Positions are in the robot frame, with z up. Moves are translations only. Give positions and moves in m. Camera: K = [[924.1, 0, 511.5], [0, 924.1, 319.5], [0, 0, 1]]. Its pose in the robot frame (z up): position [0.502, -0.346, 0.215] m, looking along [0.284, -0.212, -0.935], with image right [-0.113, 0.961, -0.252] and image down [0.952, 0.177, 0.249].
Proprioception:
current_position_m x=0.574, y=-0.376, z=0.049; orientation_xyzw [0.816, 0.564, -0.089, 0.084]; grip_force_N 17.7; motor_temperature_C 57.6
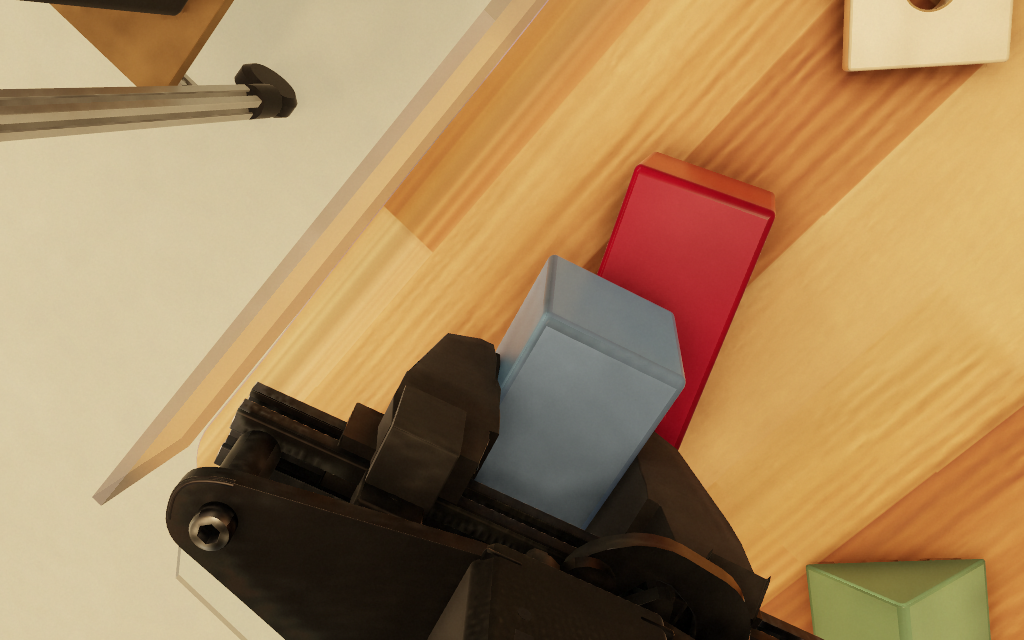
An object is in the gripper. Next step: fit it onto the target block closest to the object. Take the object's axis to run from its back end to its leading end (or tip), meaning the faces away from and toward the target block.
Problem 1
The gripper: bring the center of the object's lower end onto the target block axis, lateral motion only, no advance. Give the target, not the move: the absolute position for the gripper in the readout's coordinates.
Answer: x=0.558, y=-0.357, z=0.049
